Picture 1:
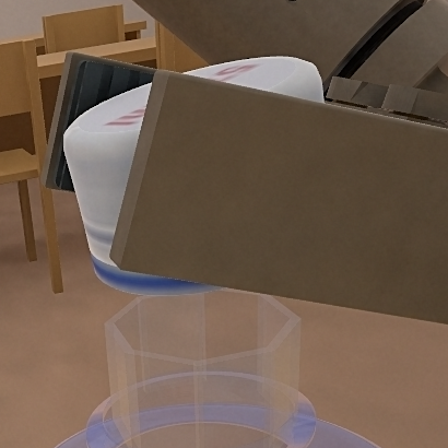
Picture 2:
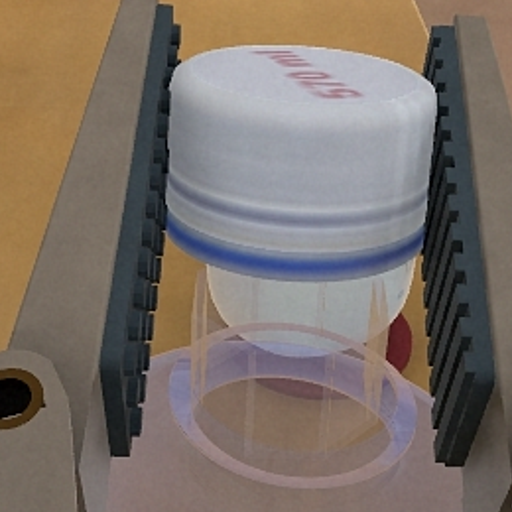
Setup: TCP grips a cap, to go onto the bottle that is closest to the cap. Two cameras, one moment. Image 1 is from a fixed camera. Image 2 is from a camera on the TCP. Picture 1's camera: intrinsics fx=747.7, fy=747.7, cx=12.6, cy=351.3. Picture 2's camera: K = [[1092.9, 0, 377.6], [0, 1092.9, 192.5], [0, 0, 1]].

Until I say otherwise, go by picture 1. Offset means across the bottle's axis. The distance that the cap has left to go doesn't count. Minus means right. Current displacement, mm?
-1.9 mm
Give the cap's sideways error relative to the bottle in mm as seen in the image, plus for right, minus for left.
+1.9 mm
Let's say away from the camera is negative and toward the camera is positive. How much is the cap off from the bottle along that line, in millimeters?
-0.8 mm
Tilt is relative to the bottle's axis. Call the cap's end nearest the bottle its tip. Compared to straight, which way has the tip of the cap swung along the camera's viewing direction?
Away from the camera
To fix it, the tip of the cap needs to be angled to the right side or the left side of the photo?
It needs to be angled to the left side.
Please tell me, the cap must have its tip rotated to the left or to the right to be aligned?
To the left.
